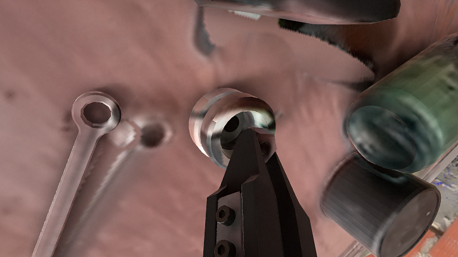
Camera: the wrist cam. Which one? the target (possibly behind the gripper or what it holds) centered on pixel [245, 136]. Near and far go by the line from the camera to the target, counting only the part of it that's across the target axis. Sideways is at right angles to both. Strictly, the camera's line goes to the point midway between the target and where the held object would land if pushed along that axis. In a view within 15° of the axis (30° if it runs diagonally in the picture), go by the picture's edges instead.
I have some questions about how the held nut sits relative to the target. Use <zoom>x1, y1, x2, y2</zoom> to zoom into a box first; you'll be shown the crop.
<zoom>190, 70, 290, 170</zoom>
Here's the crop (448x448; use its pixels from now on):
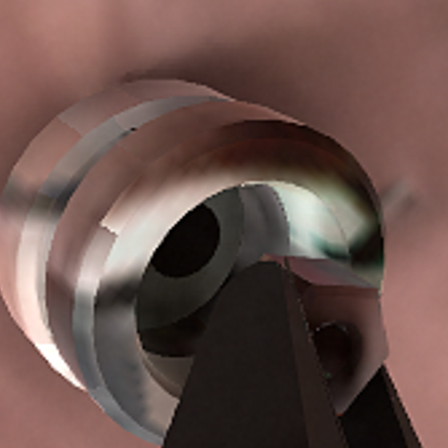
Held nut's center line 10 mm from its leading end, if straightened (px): (329, 356)
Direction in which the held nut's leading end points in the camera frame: [-0.45, -0.34, 0.83]
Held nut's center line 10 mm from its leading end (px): (331, 355)
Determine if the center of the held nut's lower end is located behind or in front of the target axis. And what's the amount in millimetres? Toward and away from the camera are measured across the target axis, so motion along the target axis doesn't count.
Behind, 1.9 mm
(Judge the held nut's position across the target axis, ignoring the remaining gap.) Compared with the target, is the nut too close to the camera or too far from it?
Too far
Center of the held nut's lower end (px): (276, 316)
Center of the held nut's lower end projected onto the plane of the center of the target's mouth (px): (260, 304)
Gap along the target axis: 3.3 mm
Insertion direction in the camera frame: [-0.44, -0.35, 0.83]
